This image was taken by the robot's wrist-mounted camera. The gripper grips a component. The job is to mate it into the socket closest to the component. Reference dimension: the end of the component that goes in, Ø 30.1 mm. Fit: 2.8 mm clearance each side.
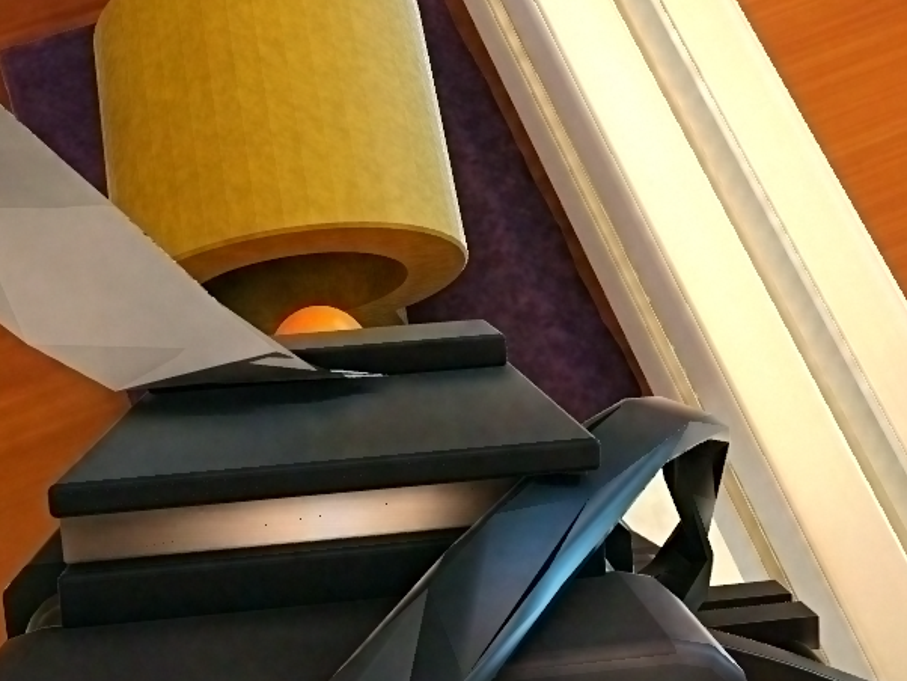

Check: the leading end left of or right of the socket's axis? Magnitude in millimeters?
Right, 1.9 mm
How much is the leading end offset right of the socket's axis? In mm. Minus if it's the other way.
+1.9
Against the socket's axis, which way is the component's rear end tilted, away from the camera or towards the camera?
Away
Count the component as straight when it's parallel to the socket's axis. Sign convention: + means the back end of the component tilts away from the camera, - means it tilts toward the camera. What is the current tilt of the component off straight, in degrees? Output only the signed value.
+9.2
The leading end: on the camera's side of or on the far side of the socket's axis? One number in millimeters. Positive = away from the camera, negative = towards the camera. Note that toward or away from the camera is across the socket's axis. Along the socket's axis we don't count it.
-13.8
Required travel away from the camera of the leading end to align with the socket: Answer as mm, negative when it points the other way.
+13.8
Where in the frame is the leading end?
x=313, y=306
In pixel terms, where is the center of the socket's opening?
x=299, y=291
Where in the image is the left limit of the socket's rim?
x=187, y=307
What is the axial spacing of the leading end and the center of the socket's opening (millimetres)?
6.8 mm
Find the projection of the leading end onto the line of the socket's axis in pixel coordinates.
x=305, y=331
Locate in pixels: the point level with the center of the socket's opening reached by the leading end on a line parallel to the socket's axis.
x=307, y=262
